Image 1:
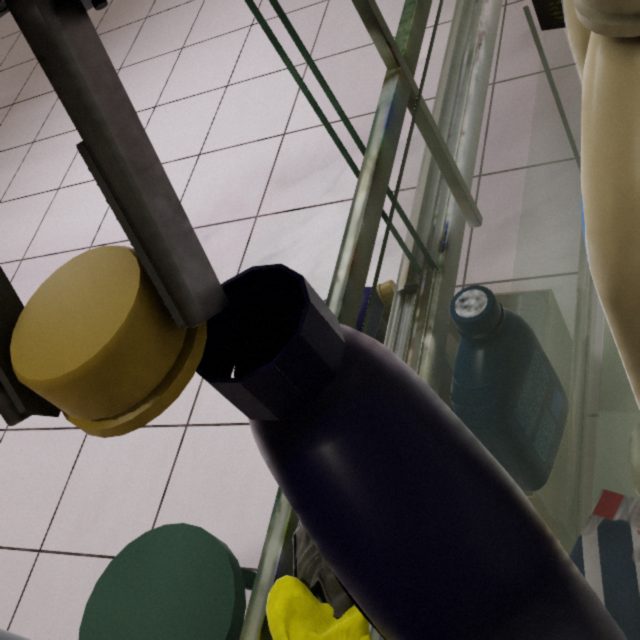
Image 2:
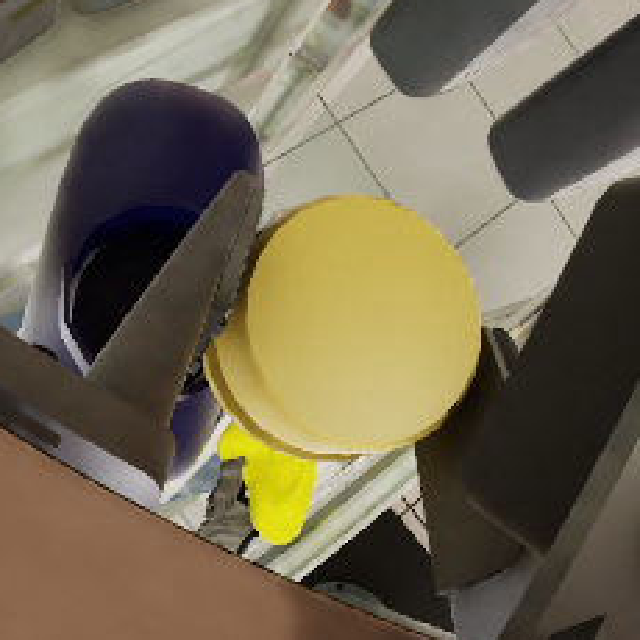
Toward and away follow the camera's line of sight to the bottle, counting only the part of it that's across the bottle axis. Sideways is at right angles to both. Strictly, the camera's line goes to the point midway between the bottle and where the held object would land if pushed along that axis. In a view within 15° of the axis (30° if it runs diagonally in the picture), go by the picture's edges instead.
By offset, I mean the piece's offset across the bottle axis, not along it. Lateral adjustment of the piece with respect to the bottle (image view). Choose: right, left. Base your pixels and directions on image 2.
Left

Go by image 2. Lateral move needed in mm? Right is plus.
-28.7 mm

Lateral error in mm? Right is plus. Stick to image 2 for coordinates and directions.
28.7 mm

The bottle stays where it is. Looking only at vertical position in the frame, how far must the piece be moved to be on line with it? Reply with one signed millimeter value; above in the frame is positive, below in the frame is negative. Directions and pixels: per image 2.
+7.2 mm

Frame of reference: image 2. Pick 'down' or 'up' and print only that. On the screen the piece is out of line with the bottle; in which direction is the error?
down

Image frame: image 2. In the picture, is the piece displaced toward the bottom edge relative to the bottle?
Yes
